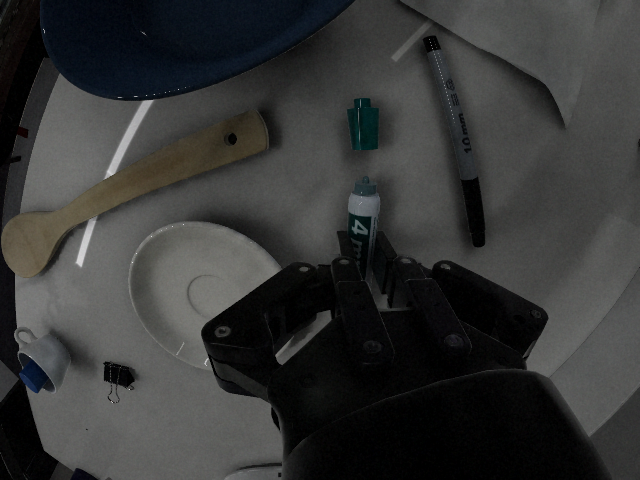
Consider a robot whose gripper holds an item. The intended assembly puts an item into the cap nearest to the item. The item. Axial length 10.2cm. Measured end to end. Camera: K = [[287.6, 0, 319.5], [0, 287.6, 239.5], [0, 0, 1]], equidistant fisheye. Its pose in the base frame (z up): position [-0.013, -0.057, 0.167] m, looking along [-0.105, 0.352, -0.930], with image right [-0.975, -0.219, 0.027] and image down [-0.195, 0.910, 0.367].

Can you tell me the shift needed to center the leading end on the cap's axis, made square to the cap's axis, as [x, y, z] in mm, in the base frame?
[-1.3, -0.4, -6.9]

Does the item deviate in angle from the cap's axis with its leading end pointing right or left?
Right

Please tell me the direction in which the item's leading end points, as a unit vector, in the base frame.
[0.20, -0.98, 0.06]

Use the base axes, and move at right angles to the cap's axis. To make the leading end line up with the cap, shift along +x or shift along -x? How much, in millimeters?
1.3 mm -x

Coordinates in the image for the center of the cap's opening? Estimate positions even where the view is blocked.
[365, 149]

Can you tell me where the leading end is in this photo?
[366, 176]

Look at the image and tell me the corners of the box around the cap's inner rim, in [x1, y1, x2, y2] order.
[353, 148, 377, 150]

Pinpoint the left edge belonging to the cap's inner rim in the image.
[352, 149]

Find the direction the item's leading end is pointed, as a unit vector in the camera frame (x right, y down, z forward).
[0.02, -0.91, -0.42]

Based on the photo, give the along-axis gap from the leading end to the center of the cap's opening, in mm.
14.0

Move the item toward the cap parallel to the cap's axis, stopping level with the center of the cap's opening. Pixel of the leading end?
[365, 150]

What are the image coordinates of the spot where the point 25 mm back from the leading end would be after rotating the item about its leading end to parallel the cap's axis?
[367, 220]
